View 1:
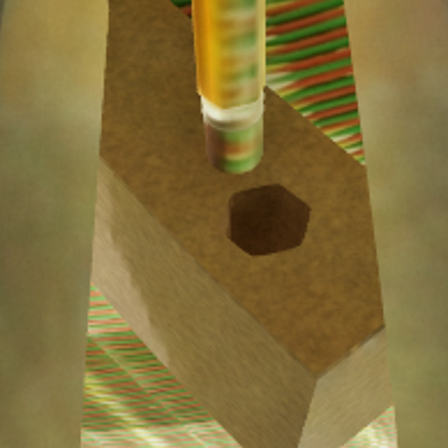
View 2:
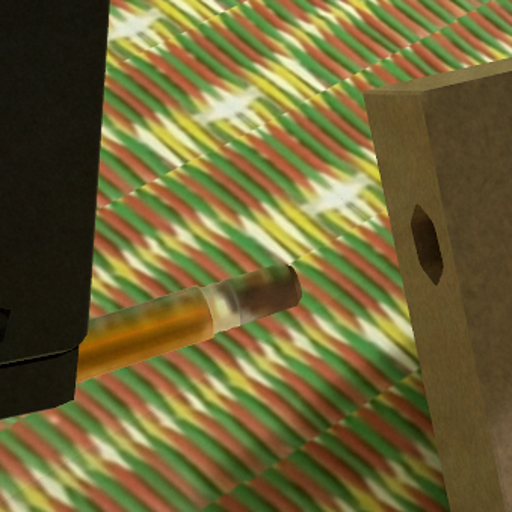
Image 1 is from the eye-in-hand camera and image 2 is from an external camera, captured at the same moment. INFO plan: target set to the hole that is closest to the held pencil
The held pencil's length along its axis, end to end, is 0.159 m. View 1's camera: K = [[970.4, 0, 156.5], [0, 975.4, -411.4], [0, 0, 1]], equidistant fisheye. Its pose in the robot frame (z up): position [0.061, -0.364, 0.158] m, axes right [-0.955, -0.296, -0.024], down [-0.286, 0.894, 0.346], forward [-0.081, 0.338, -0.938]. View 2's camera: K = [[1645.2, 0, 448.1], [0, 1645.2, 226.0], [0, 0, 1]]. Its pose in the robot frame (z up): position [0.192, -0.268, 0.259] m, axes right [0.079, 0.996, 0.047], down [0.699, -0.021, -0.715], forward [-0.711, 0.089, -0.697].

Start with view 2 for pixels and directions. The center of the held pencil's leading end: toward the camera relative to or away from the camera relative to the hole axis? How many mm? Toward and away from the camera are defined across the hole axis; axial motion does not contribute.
toward, 8 mm
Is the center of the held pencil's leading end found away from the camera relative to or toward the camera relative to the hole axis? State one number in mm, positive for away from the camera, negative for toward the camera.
-8
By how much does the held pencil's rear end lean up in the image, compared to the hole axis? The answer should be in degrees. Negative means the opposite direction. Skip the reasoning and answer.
-3
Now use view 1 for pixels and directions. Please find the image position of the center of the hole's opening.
(265, 219)
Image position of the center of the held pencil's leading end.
(234, 157)
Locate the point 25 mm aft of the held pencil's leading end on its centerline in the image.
(229, 19)
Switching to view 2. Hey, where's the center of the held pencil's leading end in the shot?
(295, 282)
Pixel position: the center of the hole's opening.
(426, 244)
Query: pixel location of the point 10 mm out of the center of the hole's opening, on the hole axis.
(366, 260)
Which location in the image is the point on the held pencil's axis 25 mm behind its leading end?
(132, 335)
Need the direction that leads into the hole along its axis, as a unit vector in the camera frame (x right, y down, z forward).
[0.92, -0.24, 0.31]
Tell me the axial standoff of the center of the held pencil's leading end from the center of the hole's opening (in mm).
23 mm
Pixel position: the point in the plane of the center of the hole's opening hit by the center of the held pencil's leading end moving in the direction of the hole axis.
(441, 244)
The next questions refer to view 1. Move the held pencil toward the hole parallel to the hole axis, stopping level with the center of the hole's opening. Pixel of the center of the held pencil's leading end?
(228, 250)
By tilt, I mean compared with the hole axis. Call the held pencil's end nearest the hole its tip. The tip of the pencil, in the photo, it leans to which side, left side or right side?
right
